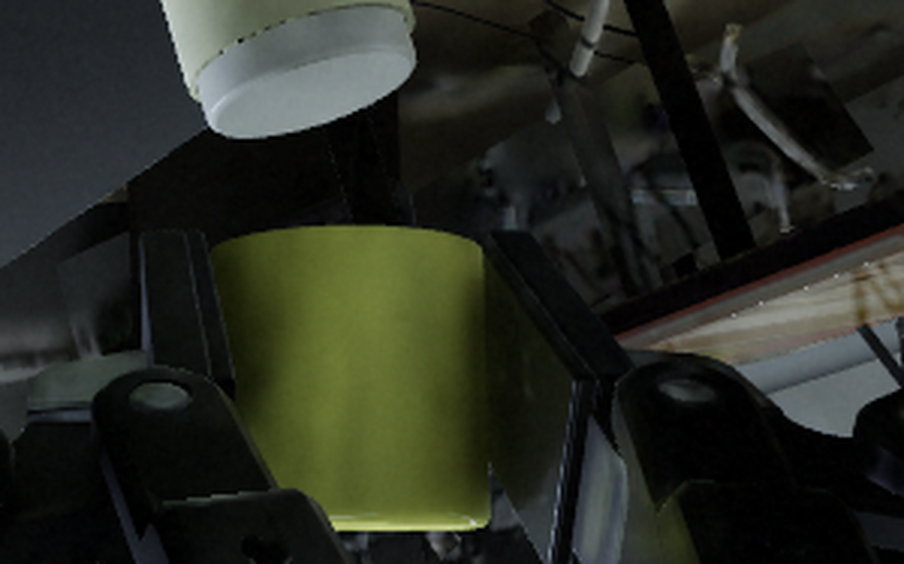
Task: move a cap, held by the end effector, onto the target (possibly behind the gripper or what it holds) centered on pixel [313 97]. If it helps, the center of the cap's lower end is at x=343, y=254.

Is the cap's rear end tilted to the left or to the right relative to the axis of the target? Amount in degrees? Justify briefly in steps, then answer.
Leading end at x=343, y=254
20 mm back along its center line: x=346, y=435
If it were straight, that would be at x=397, y=428
The difference has a component of 50.3 px to the left
At about 9.29 px/mm, that's 50.3 / 9.29 = 5.4 mm
Its rear end leans asin(5.4 / 20) = 16° that way, so its leading end points to the right
=> 16° left

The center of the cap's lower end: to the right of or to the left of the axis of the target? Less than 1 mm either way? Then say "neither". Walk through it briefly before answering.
Leading end at x=343, y=254, target at x=313, y=97
Gap along the axis ≈ 18.6 mm
Pushed straight on, it lands at x=297, y=101
Its miss has a component of 17.1 px to the left
Scale that way ≈ 8.83 px/mm
Offset = 17.1 / 8.83 = 1.9 mm
=> Left
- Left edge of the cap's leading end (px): x=209, y=258
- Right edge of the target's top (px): x=419, y=64
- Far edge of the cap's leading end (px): x=351, y=279
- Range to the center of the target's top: 17.4 cm
